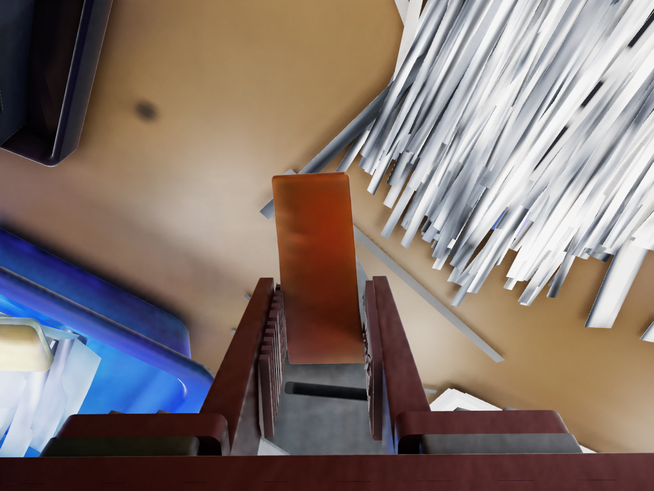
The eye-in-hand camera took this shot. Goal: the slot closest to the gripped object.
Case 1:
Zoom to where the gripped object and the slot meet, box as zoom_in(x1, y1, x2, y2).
zoom_in(220, 150, 530, 460)
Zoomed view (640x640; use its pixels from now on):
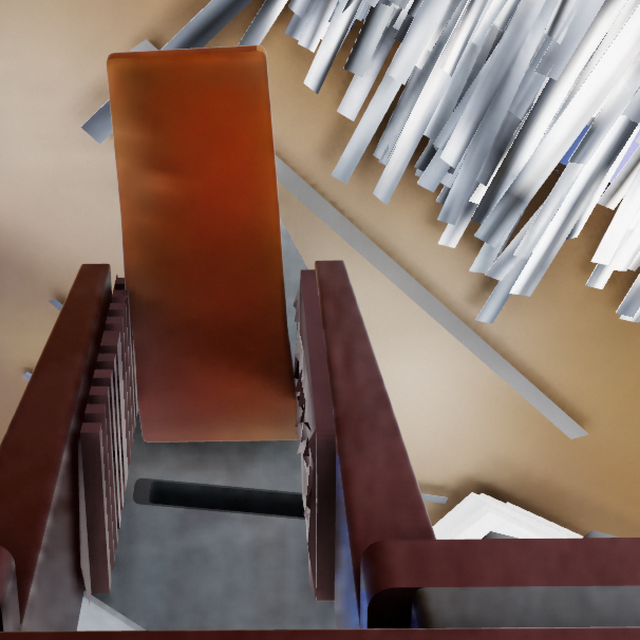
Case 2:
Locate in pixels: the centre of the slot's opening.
[233, 499]
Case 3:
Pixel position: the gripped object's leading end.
[222, 437]
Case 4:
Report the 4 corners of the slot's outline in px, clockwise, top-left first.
[150, 480], [318, 496], [318, 518], [147, 502]
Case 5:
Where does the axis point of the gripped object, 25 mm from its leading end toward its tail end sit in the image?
[210, 309]
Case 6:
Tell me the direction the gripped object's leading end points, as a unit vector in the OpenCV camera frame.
[0.07, 0.79, 0.62]
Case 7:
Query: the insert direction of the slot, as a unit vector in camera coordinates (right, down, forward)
[-0.06, 0.78, 0.62]
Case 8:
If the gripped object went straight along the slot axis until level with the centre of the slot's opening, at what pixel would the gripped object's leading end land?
[219, 467]
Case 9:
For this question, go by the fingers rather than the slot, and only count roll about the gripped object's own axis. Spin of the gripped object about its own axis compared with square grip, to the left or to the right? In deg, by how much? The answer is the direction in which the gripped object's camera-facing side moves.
left, 1°
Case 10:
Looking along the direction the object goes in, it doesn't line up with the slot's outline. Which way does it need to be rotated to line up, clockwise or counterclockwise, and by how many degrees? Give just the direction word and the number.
clockwise 2
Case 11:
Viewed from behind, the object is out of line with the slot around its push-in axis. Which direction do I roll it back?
Clockwise
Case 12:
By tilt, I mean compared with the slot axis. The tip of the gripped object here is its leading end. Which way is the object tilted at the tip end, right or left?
Right
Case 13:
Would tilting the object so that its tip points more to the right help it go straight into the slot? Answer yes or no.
no
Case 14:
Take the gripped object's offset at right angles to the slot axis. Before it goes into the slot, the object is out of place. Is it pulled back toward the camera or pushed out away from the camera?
Pushed out
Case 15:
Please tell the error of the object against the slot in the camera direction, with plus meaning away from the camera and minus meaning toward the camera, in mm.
+6 mm
